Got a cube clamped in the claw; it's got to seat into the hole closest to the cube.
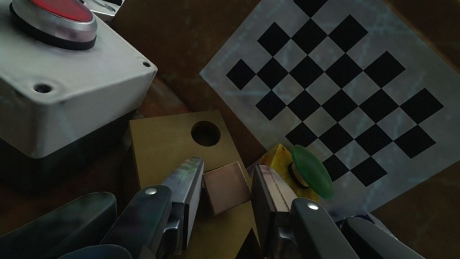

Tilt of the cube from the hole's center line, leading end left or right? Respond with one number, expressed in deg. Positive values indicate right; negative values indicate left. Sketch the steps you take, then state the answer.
Leading end at [224, 191]
10 mm back along its center line: [225, 189]
If it were straight, that would be at [230, 186]
The difference has a component of 4.1 px left
At about 1.8 px/mm, that's 4.1 / 1.8 = 2.3 mm
Its back end leans asin(2.3 / 10) = 13° that way, so its leading end points right
So: +13
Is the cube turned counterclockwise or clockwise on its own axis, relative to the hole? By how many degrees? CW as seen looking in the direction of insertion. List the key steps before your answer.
Across its leading end, its midline runs from [218, 175] to [231, 208]
Matched to the hole, that would run from [218, 175] to [231, 208]
So it's rolled about 0°
So: 0 degrees
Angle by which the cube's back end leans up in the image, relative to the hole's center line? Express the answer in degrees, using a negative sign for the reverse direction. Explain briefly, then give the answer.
Leading end at [224, 191]
10 mm back along its center line: [225, 189]
If it were straight, that would be at [230, 186]
The difference has a component of 2.6 px down in the image
At about 1.91 px/mm, that's 2.6 / 1.91 = 1.4 mm
Its back end leans asin(1.4 / 10) = 8° that way, so its leading end points up in the image
So: -8
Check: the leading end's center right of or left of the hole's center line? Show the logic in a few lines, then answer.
Leading end at [224, 191], hole at [225, 183]
Gap along the axis ≈ 3.9 mm
Pushed straight in, it lands at [222, 193]
Its miss has a component of 2.4 px left
Scale that way ≈ 1.58 px/mm
Offset = 2.4 / 1.58 = 1.5 mm
So: Left
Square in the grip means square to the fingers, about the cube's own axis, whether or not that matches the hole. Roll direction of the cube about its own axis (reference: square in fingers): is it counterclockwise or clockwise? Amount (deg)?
Counterclockwise, 26 degrees
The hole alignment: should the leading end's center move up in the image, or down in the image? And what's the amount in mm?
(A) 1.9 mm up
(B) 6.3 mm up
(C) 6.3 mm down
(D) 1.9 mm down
B
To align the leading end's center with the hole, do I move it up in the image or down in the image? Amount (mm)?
Up, 6.3 mm
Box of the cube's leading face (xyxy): [203, 169, 246, 216]
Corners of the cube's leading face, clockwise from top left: [203, 181], [233, 169], [246, 201], [214, 216]
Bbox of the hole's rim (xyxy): [203, 162, 247, 207]
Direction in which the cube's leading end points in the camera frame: [-0.09, 0.45, 0.89]
